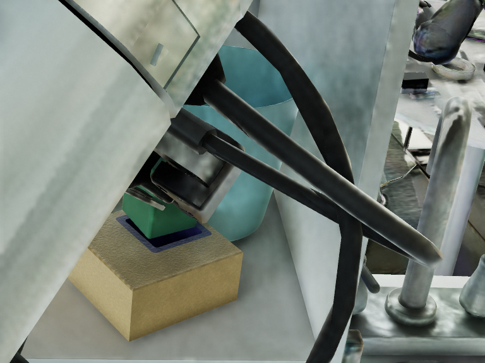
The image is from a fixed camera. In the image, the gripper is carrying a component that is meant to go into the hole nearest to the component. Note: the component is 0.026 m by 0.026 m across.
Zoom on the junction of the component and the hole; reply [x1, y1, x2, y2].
[60, 130, 230, 300]
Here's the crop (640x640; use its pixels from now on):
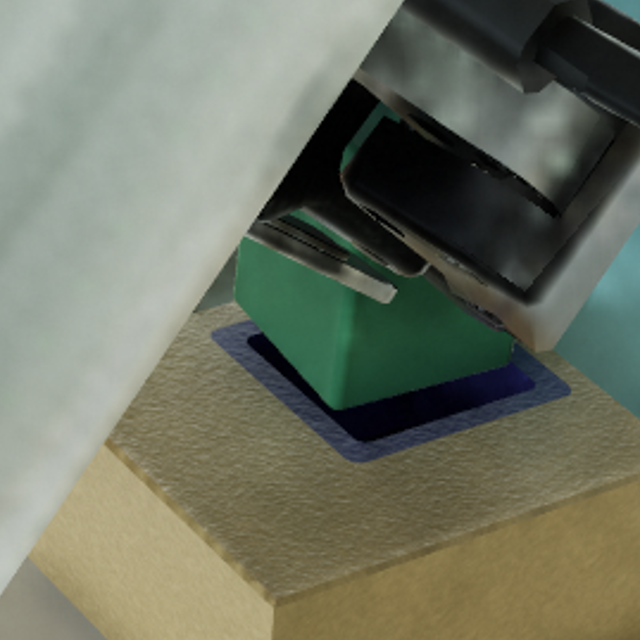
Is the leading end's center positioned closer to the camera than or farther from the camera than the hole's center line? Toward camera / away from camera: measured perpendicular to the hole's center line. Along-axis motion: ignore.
Farther
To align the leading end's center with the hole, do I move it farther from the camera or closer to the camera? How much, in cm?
0.2 cm closer
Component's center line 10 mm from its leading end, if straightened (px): (376, 265)
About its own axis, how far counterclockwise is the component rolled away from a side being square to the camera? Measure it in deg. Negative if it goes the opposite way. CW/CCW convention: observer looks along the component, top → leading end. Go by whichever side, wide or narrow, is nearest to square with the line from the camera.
35
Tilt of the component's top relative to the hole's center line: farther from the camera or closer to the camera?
Closer
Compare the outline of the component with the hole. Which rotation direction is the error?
Clockwise
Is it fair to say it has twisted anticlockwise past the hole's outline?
No
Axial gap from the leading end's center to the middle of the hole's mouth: 0.3 cm
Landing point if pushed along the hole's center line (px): (369, 354)
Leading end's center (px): (371, 333)
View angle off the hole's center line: 57°
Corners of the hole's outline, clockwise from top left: (241, 338), (418, 286), (540, 386), (361, 445)
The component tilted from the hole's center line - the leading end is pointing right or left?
Left
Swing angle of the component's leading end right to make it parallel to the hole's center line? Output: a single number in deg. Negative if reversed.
3
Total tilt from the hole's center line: 4°
